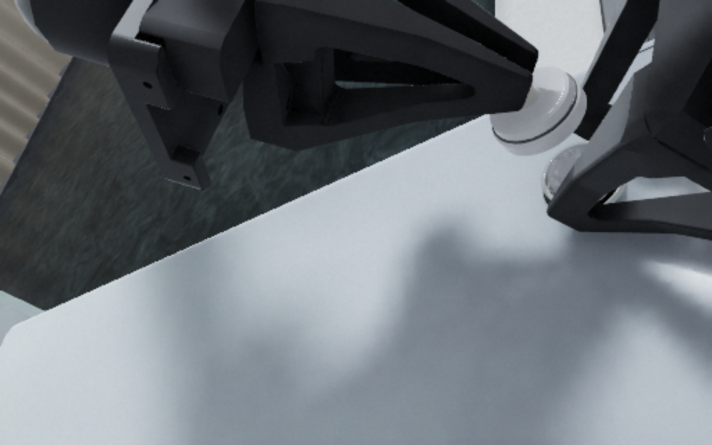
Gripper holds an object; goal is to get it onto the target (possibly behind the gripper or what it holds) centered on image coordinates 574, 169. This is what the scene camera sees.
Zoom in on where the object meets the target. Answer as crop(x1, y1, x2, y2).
crop(470, 10, 680, 220)
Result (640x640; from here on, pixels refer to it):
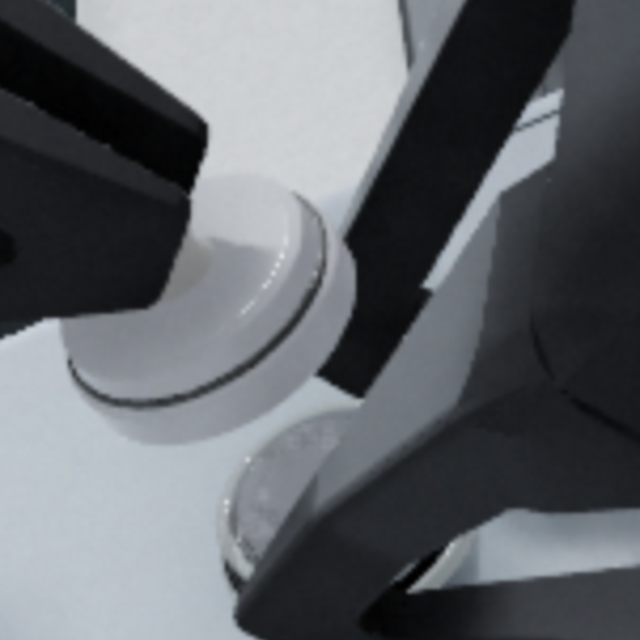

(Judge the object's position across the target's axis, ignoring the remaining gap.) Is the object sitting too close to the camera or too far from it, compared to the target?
Too far

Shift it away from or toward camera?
Toward

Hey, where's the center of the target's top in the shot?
[317, 486]

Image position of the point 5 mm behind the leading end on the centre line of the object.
[196, 301]

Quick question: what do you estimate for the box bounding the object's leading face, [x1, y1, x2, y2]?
[89, 219, 358, 449]

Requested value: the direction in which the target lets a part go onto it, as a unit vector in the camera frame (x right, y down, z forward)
[0.63, 0.50, 0.59]

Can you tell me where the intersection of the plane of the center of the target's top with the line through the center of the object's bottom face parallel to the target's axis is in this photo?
[326, 472]

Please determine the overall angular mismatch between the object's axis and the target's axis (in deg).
2
